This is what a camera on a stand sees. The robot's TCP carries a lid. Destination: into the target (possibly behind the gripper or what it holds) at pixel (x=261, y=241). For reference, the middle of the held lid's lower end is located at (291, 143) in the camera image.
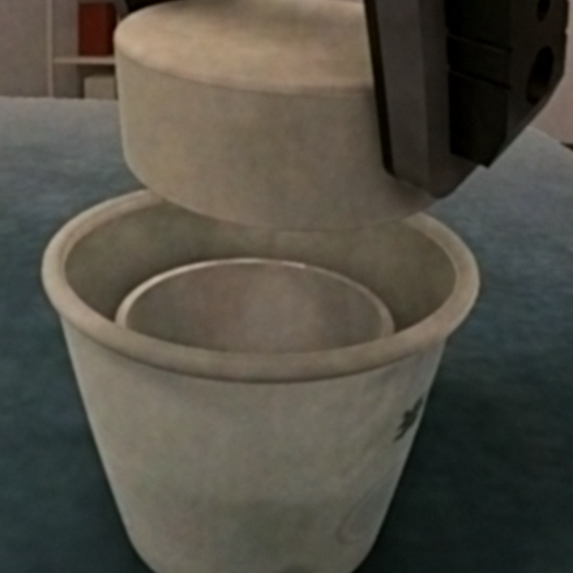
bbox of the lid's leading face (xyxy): [124, 88, 456, 233]
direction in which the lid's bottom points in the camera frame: [-0.07, 0.91, 0.41]
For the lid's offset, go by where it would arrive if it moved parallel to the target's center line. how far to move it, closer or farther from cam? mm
farther, 1.1 mm
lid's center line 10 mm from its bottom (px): (296, 83)
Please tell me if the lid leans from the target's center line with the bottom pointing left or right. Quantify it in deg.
1.4 deg left
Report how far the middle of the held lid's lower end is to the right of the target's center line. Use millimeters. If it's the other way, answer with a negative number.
4.4
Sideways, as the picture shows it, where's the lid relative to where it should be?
Too far right
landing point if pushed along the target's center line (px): (287, 244)
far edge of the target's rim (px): (266, 181)
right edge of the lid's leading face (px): (452, 152)
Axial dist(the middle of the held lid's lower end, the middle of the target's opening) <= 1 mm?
no
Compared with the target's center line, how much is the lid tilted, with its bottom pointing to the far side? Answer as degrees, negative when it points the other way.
10.3
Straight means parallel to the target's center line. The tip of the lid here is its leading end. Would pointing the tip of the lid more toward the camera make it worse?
No
